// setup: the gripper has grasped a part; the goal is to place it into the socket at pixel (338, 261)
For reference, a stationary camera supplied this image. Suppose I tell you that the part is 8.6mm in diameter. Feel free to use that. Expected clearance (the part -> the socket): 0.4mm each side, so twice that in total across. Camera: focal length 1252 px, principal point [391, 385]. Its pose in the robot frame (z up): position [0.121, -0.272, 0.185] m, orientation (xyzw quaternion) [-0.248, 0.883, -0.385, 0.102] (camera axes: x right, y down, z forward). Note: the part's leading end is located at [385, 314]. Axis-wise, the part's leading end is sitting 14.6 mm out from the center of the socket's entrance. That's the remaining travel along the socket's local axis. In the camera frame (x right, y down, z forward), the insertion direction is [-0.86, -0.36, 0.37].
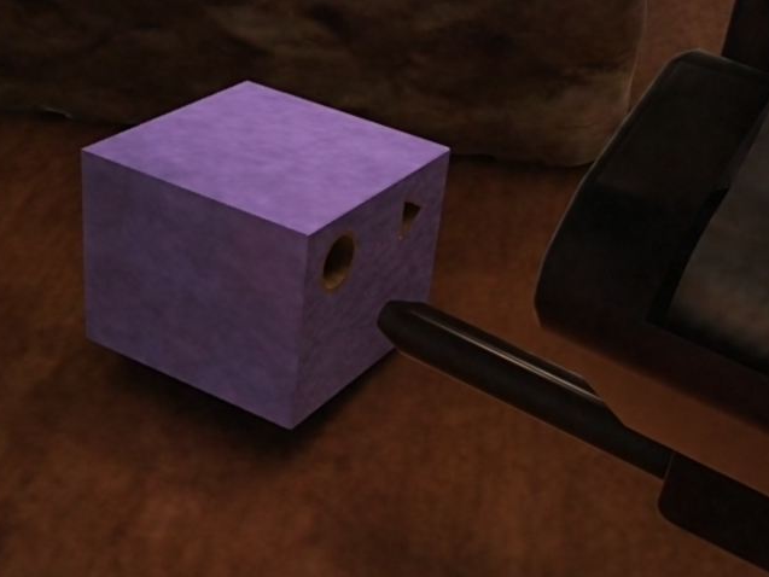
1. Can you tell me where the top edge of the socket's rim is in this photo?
[348, 234]

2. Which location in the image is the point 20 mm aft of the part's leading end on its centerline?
[494, 367]

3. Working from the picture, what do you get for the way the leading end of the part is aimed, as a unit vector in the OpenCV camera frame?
[-0.84, -0.42, 0.34]

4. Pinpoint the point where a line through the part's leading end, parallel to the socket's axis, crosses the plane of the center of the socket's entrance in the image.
[309, 284]

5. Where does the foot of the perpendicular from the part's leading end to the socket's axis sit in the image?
[413, 290]

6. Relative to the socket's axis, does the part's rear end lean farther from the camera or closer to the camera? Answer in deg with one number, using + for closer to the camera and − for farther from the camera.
-2

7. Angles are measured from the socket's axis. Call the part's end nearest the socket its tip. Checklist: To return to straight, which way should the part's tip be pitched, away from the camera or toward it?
The tip should be pitched 2° away from the camera.

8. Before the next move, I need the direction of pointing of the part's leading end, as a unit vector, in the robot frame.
[1.00, -0.02, 0.07]

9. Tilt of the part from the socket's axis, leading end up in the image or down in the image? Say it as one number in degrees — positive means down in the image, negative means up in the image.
-4

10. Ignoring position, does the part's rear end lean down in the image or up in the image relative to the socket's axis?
down

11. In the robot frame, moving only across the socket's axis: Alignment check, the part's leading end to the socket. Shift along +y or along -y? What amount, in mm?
8.7 mm -y

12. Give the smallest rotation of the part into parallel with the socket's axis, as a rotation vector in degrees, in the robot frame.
[0, 4, 1]

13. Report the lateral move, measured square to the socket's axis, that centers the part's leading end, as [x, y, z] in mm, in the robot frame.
[0.0, -8.7, -1.0]

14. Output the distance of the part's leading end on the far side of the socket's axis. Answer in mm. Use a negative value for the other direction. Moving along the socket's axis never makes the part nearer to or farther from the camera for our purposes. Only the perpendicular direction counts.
-7.0

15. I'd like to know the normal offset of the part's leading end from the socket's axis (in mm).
8.8
